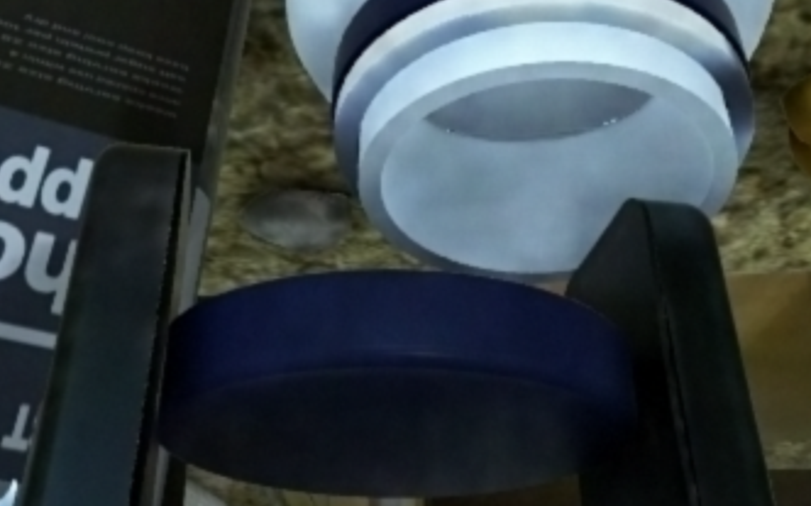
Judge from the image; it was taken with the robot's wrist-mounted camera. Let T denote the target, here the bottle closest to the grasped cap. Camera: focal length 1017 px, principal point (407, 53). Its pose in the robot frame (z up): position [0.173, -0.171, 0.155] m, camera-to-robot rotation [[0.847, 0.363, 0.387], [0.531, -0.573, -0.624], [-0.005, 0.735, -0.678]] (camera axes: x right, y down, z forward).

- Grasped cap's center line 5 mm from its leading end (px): (392, 425)
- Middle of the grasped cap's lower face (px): (393, 363)
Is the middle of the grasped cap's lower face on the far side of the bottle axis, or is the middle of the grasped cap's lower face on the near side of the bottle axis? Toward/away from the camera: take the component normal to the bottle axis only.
Far side
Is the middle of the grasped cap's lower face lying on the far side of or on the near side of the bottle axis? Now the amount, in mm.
Far side, 5 mm
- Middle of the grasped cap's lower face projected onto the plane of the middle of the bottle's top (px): (395, 223)
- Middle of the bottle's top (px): (545, 187)
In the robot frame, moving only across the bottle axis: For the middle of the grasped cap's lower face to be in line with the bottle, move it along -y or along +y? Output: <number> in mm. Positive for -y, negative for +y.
-12
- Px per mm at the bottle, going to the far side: 6.6
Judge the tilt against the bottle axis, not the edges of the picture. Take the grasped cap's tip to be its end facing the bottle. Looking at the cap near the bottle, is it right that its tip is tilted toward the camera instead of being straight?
Yes
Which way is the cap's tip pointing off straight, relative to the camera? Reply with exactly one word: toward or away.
toward
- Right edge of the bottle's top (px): (737, 180)
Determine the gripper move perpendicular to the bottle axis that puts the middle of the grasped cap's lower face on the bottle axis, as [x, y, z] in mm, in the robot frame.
[8.1, 11.9, 0.0]
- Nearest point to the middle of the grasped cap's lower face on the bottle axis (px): (560, 330)
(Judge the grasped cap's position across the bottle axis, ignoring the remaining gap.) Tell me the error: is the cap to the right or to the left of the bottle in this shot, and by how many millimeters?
To the left, 14 millimeters
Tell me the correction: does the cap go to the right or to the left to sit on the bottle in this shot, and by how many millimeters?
To the right, 14 millimeters
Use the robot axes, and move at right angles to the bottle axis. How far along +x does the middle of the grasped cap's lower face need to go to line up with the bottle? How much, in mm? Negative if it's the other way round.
8
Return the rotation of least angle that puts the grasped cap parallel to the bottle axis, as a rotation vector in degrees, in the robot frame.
[-6, -4, 0]
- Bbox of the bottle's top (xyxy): [358, 61, 737, 283]
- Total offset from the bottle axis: 14 mm
